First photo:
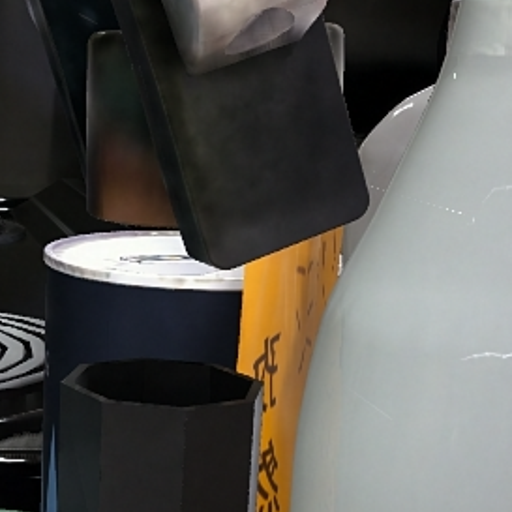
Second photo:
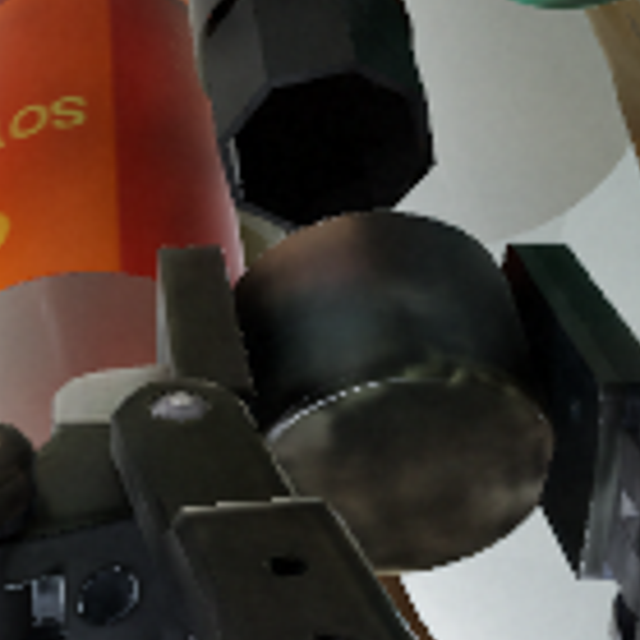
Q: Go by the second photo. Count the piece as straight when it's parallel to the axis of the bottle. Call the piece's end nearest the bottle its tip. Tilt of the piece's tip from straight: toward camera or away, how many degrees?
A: Away, 2°
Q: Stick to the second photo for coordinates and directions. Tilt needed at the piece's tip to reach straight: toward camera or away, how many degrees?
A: Toward, 2°
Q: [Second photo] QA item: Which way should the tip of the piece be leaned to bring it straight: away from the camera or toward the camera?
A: The tip should be leaned 2° toward the camera.
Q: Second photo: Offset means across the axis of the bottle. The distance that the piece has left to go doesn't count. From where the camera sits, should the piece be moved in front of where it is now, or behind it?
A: in front
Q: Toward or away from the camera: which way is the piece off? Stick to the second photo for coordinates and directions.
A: Away from the camera
